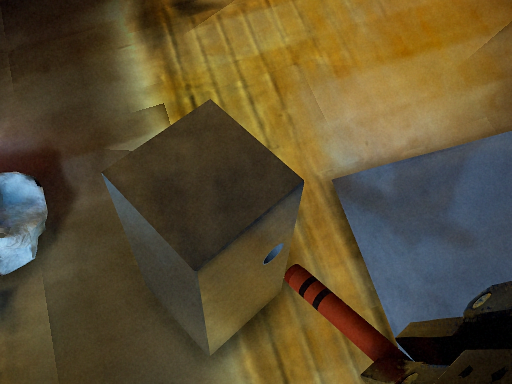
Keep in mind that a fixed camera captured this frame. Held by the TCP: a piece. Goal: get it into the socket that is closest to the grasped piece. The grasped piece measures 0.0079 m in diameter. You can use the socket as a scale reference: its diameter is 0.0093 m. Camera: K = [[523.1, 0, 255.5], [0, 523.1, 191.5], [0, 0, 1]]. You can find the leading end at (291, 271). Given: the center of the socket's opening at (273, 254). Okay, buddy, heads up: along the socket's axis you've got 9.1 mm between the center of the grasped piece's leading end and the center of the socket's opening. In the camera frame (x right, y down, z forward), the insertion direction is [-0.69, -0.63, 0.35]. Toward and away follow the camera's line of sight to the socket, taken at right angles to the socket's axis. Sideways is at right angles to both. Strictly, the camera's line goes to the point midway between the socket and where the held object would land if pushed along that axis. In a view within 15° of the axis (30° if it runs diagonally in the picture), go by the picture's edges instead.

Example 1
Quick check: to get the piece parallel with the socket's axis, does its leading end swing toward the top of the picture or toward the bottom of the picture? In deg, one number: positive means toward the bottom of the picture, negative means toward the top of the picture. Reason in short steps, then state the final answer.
Leading end at (291, 271)
30 mm back along its center line: (356, 329)
If it were straight, that would be at (356, 335)
The difference has a component of 4.0 px toward the top of the picture
At about 3.13 px/mm, that's 4.0 / 3.13 = 1.3 mm
Its back end leans asin(1.3 / 30) = 2° that way, so its leading end points toward the bottom of the picture
Final answer: -2
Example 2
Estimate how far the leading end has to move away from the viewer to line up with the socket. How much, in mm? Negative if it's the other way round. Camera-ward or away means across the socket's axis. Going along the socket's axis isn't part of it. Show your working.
Leading end at (291, 271), socket at (273, 254)
Gap along the axis ≈ 9.1 mm
Pushed straight in, it lands at (272, 254)
Its miss has a component of 0.2 px toward the viewer
Scale that way ≈ 0.72 px/mm
Offset = 0.2 / 0.72 = 0.3 mm
Final answer: +0.3
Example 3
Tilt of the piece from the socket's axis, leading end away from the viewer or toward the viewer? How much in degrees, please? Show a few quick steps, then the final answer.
If it were straight, the piece would be seen about 78° from end-on
It's seen about 64° from end-on
Its back end leans 78 - 64 = 14° toward the viewer, so its leading end points away from the viewer
Final answer: away, 14°
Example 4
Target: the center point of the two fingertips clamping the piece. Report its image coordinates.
(408, 375)
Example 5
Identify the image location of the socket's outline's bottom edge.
(264, 263)
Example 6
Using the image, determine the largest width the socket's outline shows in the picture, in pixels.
26 px
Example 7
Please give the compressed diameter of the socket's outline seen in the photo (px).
7 px
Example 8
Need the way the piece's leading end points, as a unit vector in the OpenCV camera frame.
[-0.64, -0.51, 0.57]
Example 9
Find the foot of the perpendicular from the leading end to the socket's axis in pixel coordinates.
(291, 271)
